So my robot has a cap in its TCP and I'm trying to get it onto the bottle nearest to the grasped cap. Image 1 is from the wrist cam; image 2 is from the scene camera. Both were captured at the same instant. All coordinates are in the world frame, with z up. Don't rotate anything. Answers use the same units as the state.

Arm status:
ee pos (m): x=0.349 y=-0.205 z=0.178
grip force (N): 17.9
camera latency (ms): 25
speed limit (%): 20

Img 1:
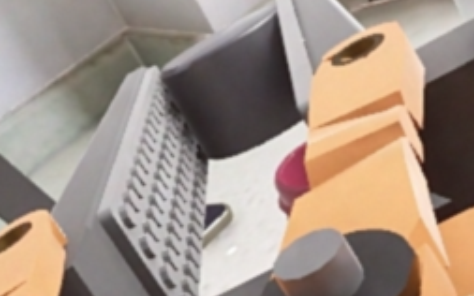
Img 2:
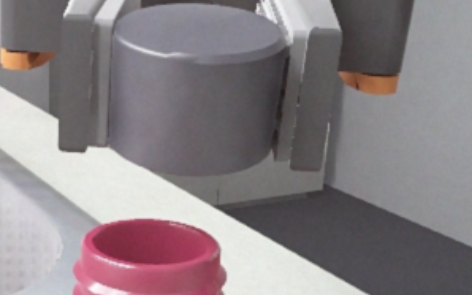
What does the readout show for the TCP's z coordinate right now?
0.178 m
